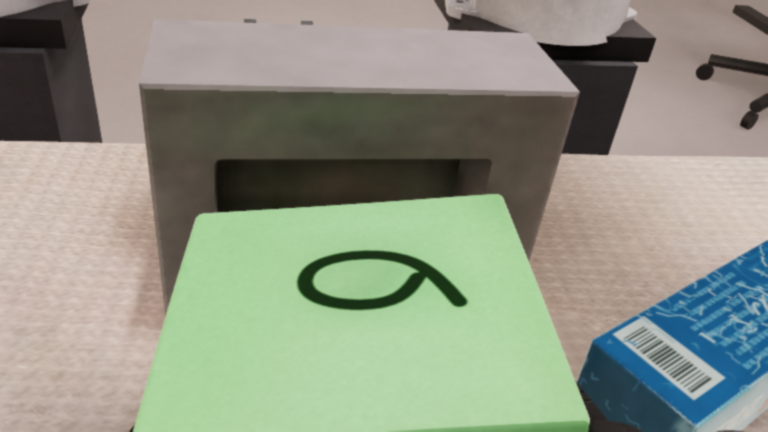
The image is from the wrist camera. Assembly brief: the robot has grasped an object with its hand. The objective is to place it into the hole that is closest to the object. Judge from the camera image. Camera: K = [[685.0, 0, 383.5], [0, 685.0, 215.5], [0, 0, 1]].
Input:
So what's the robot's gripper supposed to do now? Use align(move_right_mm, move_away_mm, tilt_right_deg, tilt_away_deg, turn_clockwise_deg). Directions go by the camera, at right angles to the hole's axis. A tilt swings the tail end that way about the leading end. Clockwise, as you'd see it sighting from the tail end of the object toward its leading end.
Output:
align(0.1, 7.6, 6, 6, 7)

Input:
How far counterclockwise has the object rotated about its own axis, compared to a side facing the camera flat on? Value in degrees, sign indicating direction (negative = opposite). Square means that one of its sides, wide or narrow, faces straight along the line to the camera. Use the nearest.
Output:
1

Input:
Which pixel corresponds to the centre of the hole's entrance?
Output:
(347, 265)

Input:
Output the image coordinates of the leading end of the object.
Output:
(357, 315)

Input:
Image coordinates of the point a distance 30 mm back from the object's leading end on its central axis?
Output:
(361, 404)

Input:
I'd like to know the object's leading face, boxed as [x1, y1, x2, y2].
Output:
[194, 190, 501, 418]

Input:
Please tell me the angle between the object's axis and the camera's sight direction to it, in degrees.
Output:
40°

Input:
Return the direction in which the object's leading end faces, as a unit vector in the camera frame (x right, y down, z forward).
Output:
[-0.06, -0.53, 0.85]

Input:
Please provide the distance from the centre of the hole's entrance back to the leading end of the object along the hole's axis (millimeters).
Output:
28.4 mm

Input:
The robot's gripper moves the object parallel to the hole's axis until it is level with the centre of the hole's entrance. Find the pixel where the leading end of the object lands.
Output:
(343, 246)

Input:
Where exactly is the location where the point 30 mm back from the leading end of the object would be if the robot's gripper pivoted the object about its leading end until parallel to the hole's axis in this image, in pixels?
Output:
(376, 410)
